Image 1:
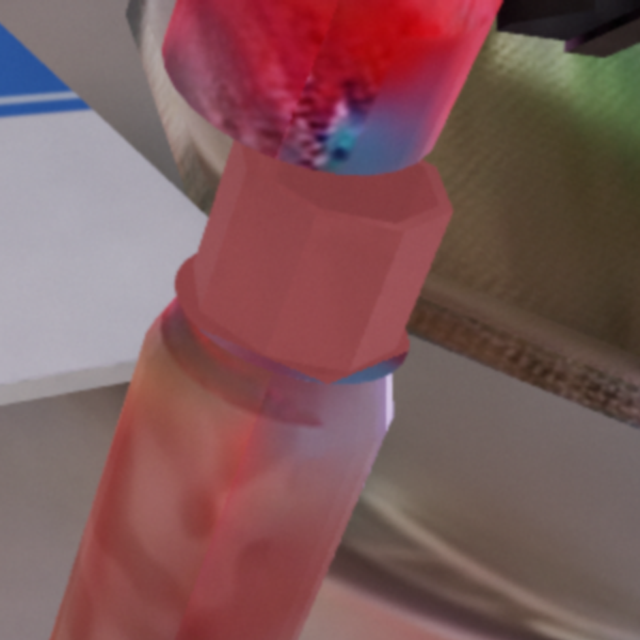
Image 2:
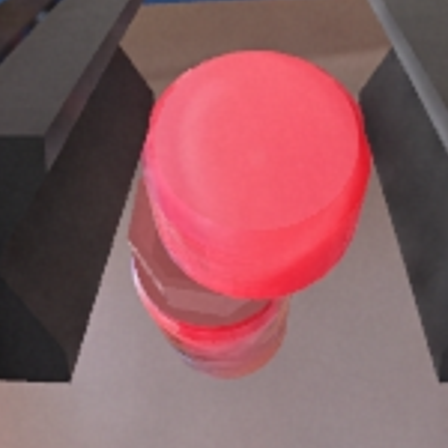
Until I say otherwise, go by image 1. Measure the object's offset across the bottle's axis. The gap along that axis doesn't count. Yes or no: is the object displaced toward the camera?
Yes
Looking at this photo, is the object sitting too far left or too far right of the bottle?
It's sitting too far left.
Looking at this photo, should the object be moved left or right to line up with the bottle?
It should be moved right.
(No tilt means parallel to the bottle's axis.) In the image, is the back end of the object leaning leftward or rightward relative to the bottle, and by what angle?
Rightward, 3°
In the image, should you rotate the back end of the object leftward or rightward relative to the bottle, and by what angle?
Leftward, 3°
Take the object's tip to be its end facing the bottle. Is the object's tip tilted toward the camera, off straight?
No.
